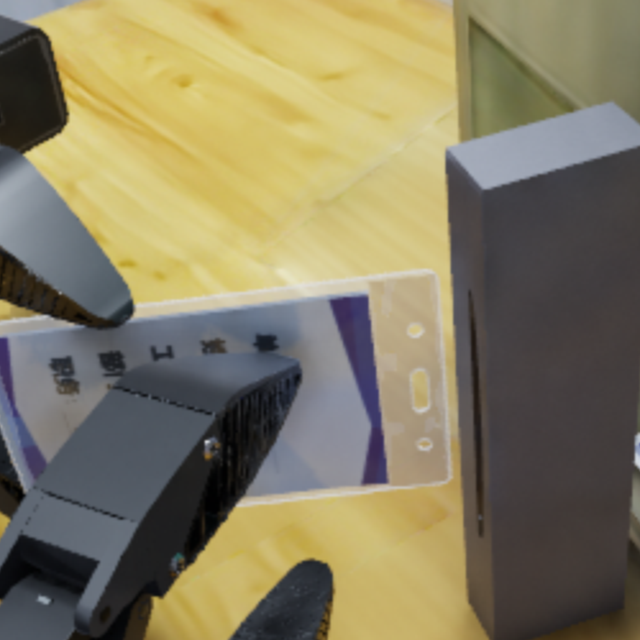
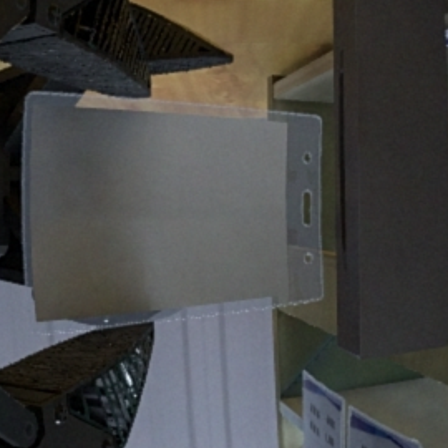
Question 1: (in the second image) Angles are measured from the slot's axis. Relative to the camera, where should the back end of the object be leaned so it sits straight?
Away from the camera
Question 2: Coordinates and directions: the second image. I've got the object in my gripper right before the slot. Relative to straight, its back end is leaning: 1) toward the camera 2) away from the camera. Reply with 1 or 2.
1
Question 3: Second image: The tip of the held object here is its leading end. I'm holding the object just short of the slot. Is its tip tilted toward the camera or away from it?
Away from the camera.
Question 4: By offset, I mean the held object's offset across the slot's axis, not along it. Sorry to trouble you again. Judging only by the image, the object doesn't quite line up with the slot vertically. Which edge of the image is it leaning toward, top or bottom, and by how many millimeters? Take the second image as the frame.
Bottom, 20 mm
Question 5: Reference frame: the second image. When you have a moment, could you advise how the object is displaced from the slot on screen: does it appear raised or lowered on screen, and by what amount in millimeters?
Lowered, 20 mm
